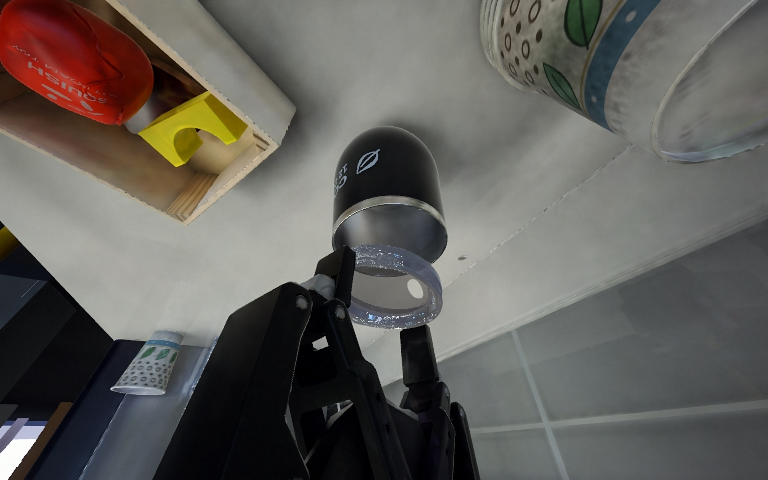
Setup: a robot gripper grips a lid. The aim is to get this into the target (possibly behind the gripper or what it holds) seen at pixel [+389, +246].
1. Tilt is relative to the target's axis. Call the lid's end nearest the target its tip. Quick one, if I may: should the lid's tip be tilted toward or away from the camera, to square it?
Toward

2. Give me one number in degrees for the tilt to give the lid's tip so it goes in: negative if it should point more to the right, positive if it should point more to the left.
+11°

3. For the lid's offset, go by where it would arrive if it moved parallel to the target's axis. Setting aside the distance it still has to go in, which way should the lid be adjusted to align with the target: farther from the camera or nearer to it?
Nearer

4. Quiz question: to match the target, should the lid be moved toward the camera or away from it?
Toward it

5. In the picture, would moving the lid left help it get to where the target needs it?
No

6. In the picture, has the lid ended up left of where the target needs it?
Yes
